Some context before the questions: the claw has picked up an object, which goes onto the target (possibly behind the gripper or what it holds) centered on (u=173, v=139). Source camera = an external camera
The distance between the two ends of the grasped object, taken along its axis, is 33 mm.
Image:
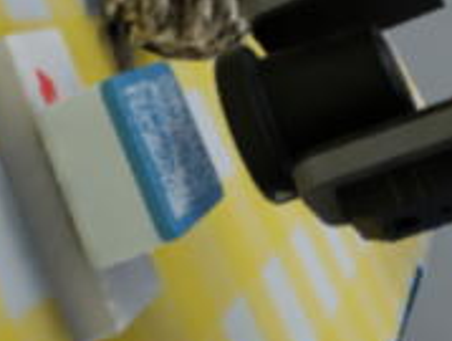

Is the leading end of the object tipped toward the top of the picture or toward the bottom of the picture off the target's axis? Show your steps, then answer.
Leading end at (245, 128)
30 mm back along its center line: (384, 76)
If it were straight, that would be at (381, 71)
The difference has a component of 6.0 px toward the bottom of the picture
At about 5.42 px/mm, that's 6.0 / 5.42 = 1.1 mm
Its rear end leans asin(1.1 / 30) = 2° that way, so its leading end points toward the top of the picture
So: up
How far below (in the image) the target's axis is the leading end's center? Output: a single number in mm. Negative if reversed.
3.4
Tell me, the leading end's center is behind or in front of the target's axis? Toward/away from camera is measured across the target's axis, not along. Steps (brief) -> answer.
Leading end at (245, 128), target at (173, 139)
Gap along the axis ≈ 13.3 mm
Pushed straight on, it lands at (187, 152)
Its miss has a component of 7.5 px away from the viewer
Scale that way ≈ 1.37 px/mm
Offset = 7.5 / 1.37 = 5.5 mm
So: behind
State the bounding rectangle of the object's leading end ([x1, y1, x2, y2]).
[211, 54, 277, 206]
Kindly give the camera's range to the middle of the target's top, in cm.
24.0 cm
